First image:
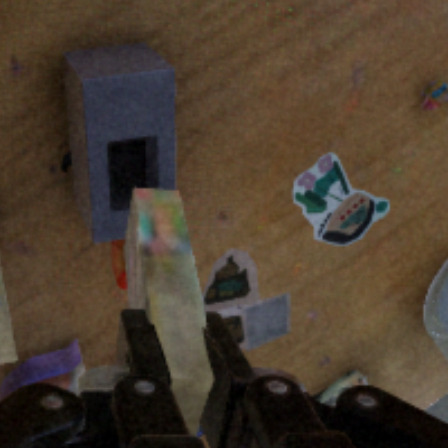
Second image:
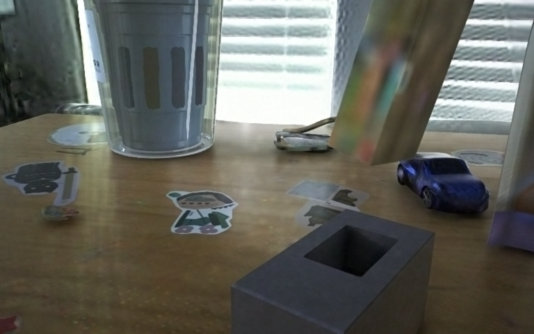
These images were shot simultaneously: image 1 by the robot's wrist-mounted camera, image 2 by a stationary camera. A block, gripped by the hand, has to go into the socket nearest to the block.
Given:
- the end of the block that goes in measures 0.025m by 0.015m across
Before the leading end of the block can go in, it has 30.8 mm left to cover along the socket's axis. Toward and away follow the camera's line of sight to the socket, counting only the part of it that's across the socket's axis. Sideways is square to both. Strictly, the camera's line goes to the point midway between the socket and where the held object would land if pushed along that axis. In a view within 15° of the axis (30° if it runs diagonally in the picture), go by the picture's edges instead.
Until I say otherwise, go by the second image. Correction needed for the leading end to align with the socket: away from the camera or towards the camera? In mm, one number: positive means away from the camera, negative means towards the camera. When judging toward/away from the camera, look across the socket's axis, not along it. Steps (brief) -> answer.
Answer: The second image: leading end at (372, 153), socket at (353, 247)
The first image: leading end at (150, 219), socket at (133, 174)
Let g be the gap along the axis, d the offset away from the second image's camera, and s the offset to the right in the second image
s ≈ 3.2 mm
In the second image it looks 27.2 mm out along the axis: 0.89 g + 0.45 d - 0.01 s = 27.2
In the first image it looks 15.3 mm out along the axis: 0.52 g + 0.85 d - 0.05 s = 15.3
Solving: g = 31.0 mm, d = -0.8 mm
Answer: +0.8
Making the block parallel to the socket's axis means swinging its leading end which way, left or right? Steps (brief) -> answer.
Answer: Leading end at (372, 153)
30 mm back along its center line: (407, 47)
If it were straight, that would be at (381, 44)
The difference has a component of 26.4 px right
At about 3.9 px/mm, that's 26.4 / 3.9 = 6.8 mm
Its rear end leans asin(6.8 / 30) = 13° that way, so its leading end points left
Answer: right
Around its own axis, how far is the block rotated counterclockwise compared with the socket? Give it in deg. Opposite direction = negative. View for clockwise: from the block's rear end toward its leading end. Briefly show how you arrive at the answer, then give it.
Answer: Across its leading end, its midline runs from (351, 143) to (394, 163)
Matched to the socket, that would run from (349, 143) to (396, 162)
So it's rolled about 8° clockwise
Answer: -8
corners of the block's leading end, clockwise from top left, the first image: (132, 186), (179, 189), (167, 250), (123, 247)
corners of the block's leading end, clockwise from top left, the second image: (326, 145), (372, 141), (414, 159), (371, 167)
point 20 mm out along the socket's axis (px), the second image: (357, 187)
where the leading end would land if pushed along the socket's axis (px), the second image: (363, 250)
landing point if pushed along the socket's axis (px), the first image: (125, 177)
